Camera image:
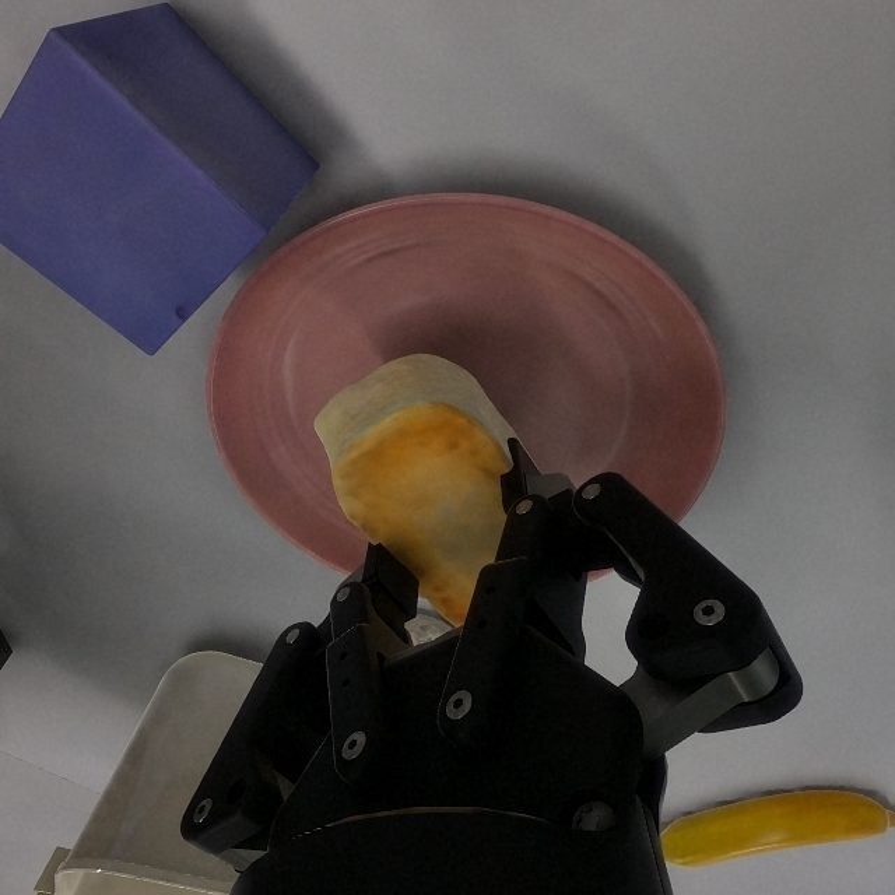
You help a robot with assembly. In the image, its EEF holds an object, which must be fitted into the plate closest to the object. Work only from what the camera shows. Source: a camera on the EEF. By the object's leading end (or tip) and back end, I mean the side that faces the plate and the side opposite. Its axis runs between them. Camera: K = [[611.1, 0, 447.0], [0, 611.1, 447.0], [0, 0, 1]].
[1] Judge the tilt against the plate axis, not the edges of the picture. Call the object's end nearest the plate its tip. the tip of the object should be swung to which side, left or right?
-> right
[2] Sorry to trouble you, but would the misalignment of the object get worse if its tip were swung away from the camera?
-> Yes
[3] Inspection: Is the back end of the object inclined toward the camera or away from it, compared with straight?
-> The back end is inclined 6° toward the camera.
